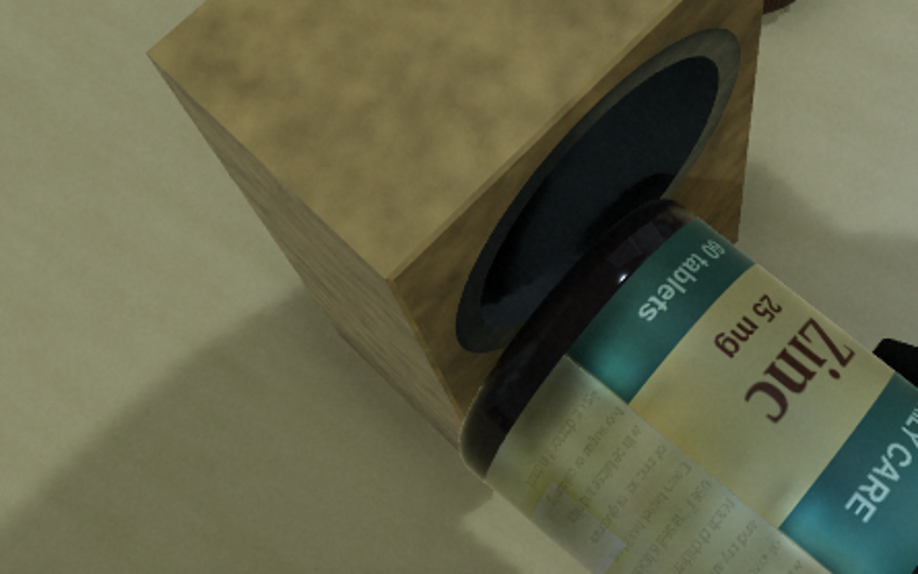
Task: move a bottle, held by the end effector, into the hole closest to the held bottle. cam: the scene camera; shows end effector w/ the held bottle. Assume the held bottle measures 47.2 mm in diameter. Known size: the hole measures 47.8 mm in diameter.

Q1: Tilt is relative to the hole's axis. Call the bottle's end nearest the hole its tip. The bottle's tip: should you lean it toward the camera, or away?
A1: away
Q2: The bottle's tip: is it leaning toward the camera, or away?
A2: toward
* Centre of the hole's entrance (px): [603, 195]
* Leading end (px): [558, 320]
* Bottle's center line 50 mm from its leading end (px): [846, 557]
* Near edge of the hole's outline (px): [566, 152]
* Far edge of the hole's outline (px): [633, 230]
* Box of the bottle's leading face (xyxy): [450, 192, 659, 447]
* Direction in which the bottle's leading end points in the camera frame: [-0.76, -0.60, 0.23]
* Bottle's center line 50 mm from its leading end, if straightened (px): [835, 572]
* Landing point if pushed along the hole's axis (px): [530, 295]
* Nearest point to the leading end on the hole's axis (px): [632, 220]
